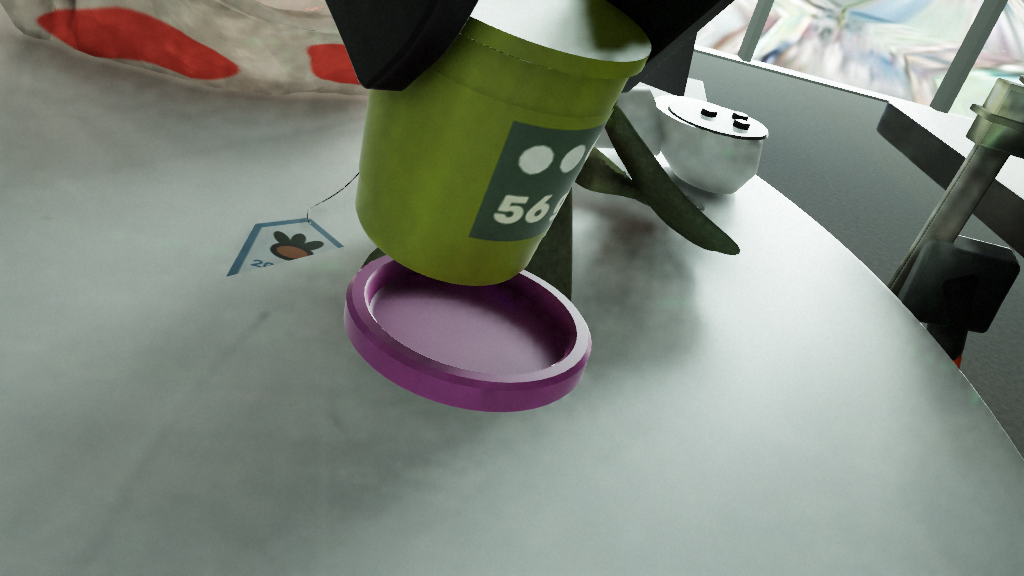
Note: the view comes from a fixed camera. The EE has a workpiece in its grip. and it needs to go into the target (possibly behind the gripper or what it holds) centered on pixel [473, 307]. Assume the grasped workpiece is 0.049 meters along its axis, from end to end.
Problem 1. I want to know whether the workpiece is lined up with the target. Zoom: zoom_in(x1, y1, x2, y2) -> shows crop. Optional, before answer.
zoom_in(220, 0, 790, 570)
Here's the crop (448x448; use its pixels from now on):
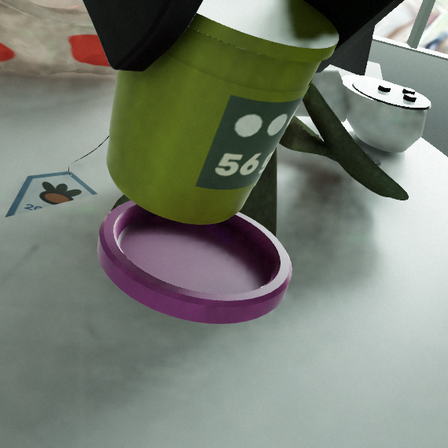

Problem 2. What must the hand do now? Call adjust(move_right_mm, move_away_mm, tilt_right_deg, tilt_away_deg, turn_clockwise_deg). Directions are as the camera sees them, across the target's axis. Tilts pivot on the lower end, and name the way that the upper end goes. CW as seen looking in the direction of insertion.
adjust(9.5, -8.8, -6, 7, 0)
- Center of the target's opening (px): [198, 241]
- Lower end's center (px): [176, 179]
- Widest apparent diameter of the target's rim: 166 px
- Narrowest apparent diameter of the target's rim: 84 px
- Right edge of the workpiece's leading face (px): [243, 203]
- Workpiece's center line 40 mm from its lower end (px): [229, 35]
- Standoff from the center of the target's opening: 11.3 mm
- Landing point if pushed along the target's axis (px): [167, 217]
